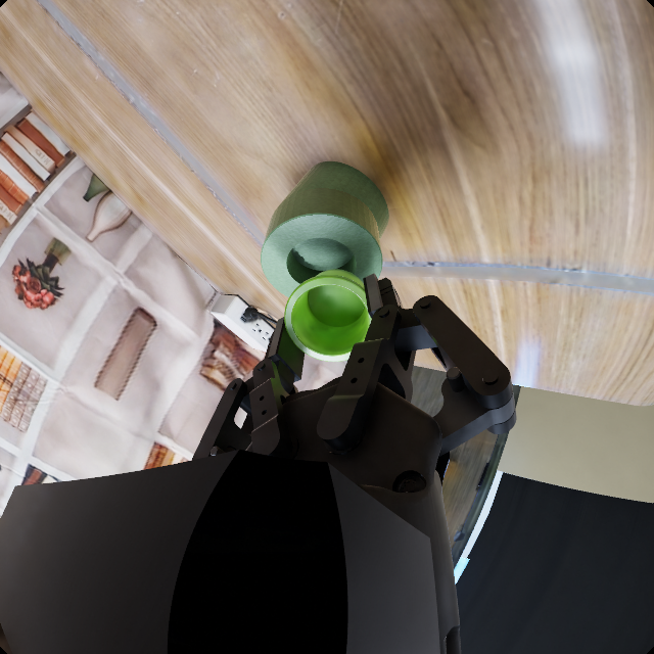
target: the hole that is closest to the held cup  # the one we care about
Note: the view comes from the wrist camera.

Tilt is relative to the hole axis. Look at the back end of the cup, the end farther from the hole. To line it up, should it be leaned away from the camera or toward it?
Away
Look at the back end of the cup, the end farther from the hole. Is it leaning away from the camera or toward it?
Toward it
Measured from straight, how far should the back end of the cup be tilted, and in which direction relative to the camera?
26°, away from the camera
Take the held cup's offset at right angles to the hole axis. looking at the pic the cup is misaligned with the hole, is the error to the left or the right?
to the right
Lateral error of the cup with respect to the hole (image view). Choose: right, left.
Right
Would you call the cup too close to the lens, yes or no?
No
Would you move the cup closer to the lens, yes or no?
Yes
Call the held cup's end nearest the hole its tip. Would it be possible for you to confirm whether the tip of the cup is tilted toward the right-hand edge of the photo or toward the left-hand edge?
It is tilted toward the right-hand edge.
